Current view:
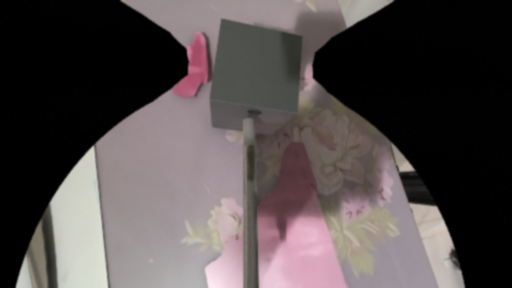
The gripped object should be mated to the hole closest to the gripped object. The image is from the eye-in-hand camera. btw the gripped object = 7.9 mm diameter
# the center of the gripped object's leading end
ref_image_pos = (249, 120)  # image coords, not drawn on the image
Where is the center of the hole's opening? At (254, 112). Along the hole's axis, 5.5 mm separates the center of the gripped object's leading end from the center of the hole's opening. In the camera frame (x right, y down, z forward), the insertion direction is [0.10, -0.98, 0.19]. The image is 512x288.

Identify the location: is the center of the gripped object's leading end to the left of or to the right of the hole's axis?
left
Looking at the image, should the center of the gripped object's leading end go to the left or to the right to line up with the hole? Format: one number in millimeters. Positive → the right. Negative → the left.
3
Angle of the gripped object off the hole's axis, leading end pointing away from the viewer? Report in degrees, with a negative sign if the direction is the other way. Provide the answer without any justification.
11.6
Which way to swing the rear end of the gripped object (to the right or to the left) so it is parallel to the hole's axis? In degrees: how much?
6.1° left
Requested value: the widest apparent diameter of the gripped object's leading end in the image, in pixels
12
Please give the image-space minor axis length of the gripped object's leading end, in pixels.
6
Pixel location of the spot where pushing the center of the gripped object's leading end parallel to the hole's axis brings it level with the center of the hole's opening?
(249, 112)
